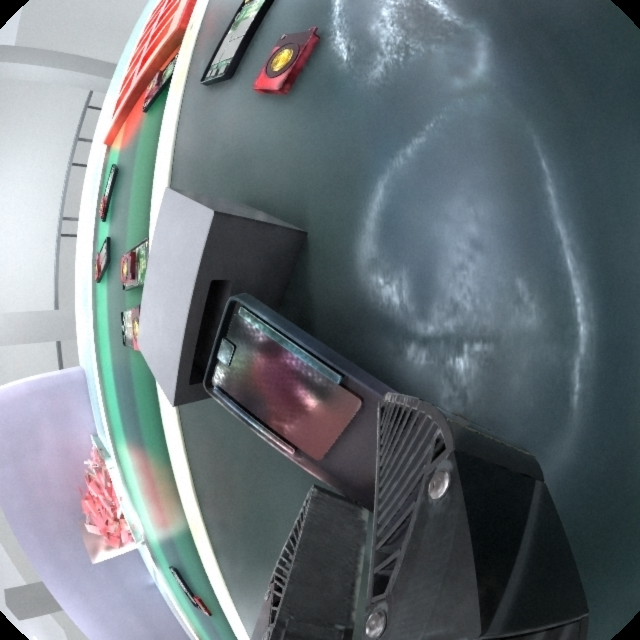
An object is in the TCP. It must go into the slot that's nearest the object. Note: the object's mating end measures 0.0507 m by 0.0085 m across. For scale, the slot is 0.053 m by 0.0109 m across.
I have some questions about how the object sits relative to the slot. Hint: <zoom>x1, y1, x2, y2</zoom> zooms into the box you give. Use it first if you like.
<zoom>70, 160, 440, 530</zoom>
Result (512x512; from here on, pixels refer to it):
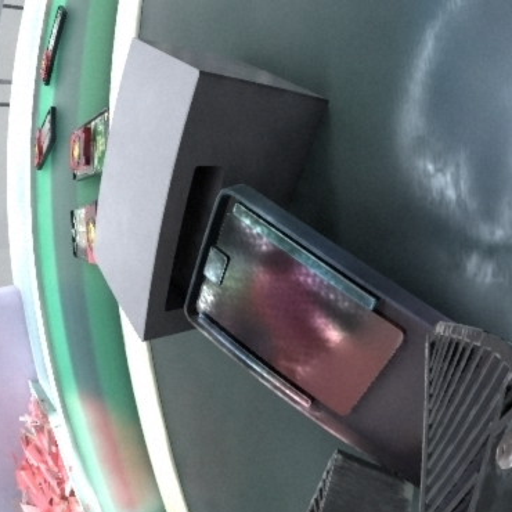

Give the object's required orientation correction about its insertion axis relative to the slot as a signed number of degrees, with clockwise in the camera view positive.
2°

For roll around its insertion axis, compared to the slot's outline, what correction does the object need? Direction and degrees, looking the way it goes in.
Clockwise 2°

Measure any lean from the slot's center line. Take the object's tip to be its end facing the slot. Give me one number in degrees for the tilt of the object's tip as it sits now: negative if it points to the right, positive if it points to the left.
+8°

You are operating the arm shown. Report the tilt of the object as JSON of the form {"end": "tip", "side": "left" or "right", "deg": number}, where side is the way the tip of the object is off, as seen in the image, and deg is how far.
{"end": "tip", "side": "left", "deg": 8}

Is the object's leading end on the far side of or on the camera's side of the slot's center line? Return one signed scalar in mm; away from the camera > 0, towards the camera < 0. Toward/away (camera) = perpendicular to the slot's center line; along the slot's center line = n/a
0

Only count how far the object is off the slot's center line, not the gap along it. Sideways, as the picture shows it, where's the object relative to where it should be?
Too far right

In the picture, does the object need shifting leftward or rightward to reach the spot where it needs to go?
It needs shifting leftward.

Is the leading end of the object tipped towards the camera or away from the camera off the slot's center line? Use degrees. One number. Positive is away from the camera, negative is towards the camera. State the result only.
-15

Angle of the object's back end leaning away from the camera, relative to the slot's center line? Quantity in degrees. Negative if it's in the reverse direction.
15

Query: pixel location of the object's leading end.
(206, 251)

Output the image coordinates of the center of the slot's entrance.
(191, 244)

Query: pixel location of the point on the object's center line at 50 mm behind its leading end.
(341, 353)

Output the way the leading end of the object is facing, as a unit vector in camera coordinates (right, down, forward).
[-0.81, -0.53, 0.24]

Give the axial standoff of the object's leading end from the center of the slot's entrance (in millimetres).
7 mm

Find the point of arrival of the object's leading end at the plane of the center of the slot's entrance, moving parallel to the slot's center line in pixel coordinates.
(195, 240)
